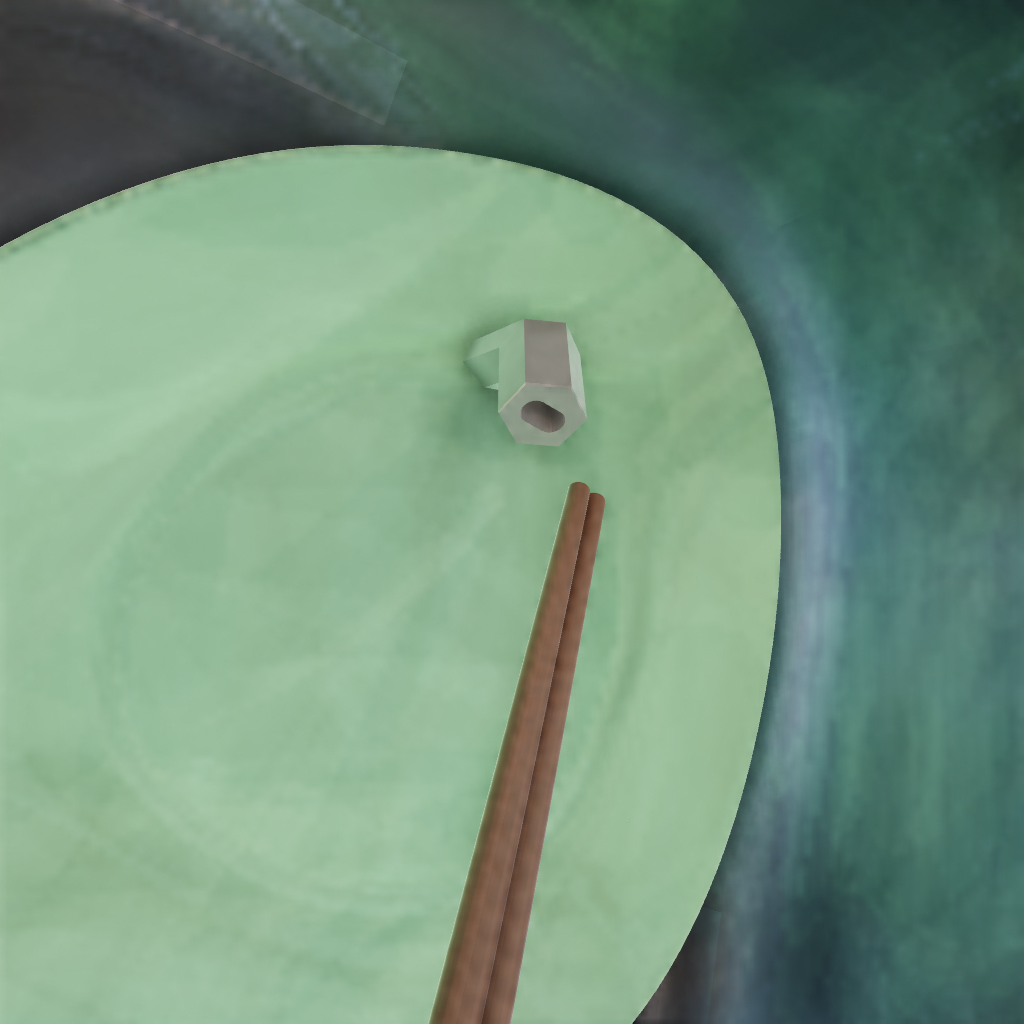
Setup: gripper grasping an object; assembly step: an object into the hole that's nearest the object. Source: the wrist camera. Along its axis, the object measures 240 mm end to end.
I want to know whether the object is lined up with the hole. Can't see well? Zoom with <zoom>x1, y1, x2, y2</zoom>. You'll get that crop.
<zoom>400, 320, 690, 610</zoom>
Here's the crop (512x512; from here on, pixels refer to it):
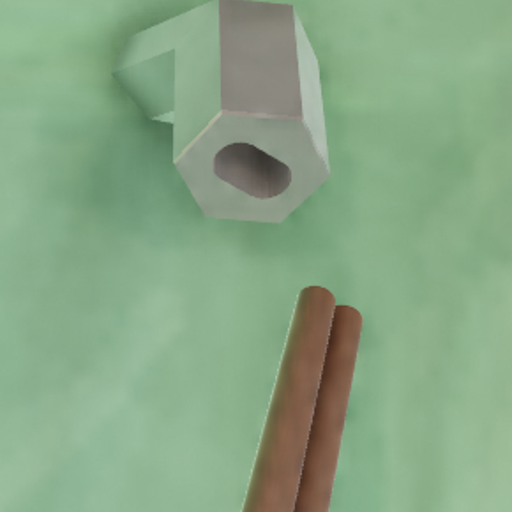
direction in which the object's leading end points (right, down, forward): [0.23, -0.76, 0.60]
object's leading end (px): (331, 305)
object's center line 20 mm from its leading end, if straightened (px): (346, 463)
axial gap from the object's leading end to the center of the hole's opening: 24.5 mm
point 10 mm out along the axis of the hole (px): (254, 229)
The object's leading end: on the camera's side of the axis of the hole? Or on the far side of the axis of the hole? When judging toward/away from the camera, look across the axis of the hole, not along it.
camera's side
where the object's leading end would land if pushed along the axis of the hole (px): (316, 151)
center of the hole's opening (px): (252, 171)
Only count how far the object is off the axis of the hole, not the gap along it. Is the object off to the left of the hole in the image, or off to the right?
It's off to the right.
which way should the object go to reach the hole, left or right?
left
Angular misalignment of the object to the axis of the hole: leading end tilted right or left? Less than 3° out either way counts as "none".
right
